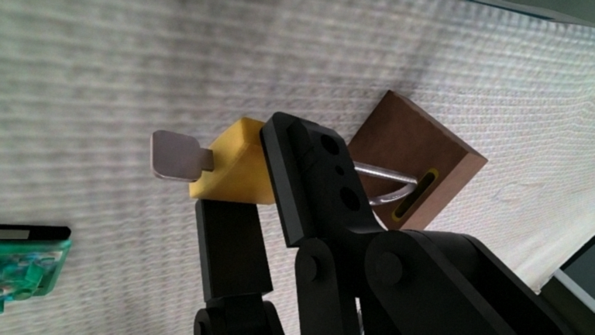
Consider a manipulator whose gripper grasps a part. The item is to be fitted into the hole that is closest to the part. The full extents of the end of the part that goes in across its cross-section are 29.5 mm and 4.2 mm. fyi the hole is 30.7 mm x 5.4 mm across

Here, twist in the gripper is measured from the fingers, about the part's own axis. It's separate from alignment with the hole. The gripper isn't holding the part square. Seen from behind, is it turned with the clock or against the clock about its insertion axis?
It's turned with the clock.
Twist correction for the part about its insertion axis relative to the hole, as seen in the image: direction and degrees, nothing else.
counterclockwise 23.2°
